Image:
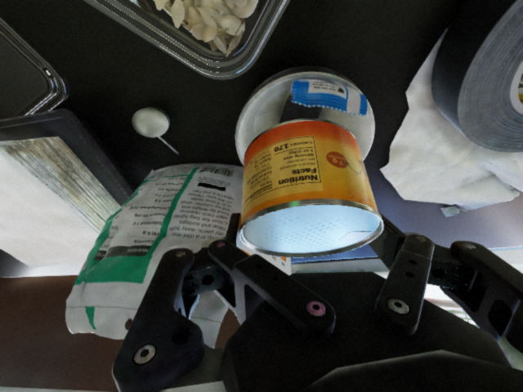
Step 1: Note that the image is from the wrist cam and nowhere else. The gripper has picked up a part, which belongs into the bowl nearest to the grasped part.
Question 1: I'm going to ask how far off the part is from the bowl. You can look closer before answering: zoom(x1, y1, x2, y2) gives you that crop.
zoom(160, 0, 440, 280)
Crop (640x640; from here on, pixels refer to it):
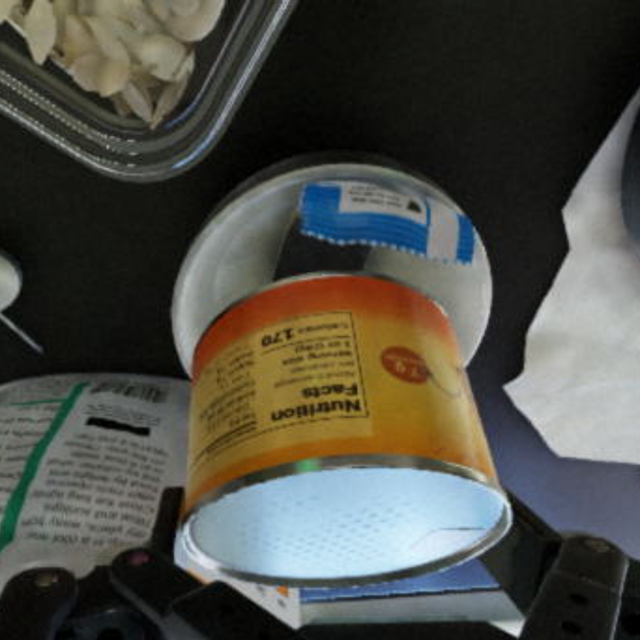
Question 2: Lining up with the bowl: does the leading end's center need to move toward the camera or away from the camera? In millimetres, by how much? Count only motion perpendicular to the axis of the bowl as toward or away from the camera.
Away, 5.6 mm
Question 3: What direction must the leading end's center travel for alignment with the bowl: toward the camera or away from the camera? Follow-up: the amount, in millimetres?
Away, 5.6 mm
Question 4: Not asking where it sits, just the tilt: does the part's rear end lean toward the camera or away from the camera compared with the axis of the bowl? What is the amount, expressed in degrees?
Away, 13.9 degrees
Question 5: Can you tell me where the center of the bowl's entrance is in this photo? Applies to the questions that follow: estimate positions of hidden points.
[326, 332]
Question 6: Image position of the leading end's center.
[319, 372]
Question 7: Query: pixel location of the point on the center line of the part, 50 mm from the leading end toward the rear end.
[335, 511]
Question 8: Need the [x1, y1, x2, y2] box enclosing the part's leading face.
[192, 269, 455, 439]
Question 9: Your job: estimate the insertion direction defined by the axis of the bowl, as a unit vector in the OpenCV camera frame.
[0.05, -0.71, 0.70]
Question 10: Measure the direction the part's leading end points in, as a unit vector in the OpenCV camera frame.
[0.00, -0.86, 0.52]
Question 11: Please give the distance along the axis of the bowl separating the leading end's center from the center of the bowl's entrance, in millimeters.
30.7 mm
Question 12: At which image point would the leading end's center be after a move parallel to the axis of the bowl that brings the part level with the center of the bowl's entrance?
[314, 321]
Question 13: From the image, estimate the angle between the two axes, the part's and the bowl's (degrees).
13.9 degrees
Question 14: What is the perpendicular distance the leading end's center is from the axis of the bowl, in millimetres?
6.7 mm
